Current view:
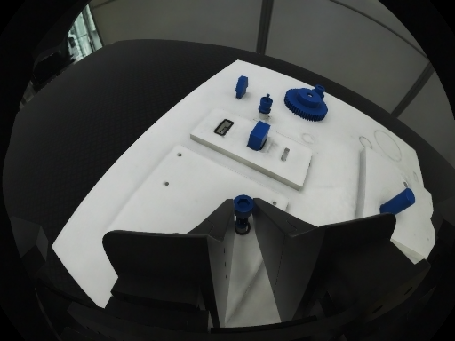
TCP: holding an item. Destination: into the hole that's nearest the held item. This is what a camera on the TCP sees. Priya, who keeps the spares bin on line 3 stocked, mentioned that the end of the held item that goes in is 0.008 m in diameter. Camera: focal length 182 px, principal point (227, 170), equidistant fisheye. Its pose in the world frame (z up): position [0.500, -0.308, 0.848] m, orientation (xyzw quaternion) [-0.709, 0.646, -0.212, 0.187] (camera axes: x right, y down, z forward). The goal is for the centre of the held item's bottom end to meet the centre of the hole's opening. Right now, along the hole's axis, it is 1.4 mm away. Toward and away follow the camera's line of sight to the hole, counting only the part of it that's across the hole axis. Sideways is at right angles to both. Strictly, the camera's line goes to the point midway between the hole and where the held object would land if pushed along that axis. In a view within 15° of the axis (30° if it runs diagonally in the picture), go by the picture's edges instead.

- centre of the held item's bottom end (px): (241, 224)
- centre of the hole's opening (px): (241, 226)
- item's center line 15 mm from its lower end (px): (242, 213)
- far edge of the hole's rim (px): (244, 221)
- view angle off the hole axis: 16.9 deg
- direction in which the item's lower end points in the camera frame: [0.03, 0.68, 0.73]
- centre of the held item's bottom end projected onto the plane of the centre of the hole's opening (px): (241, 224)
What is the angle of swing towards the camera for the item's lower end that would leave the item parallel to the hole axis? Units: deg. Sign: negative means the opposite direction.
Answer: -7.0
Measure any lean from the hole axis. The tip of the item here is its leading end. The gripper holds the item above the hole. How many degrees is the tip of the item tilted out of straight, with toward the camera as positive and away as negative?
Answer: +7.0°
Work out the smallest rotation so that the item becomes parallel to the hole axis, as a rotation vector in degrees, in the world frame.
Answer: [6, -10, 0]
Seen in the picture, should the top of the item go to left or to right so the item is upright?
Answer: right
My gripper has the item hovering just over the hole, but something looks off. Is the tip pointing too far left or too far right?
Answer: Too far right.
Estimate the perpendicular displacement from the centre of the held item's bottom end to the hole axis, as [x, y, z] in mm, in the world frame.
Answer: [-1.6, -0.4, 0.0]
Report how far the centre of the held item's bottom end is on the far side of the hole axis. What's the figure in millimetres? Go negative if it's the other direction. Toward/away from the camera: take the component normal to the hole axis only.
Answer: 1
